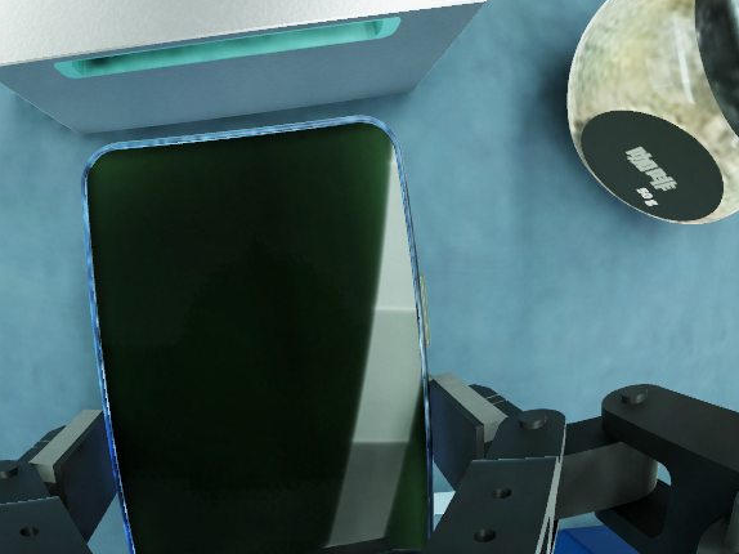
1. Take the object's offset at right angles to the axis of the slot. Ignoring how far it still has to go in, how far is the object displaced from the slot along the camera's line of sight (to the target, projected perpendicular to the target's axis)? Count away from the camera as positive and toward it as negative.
+2 mm
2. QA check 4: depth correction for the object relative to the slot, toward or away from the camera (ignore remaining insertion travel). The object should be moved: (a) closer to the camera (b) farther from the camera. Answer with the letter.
a
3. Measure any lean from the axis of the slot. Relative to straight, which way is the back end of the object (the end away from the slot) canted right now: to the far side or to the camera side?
Far side
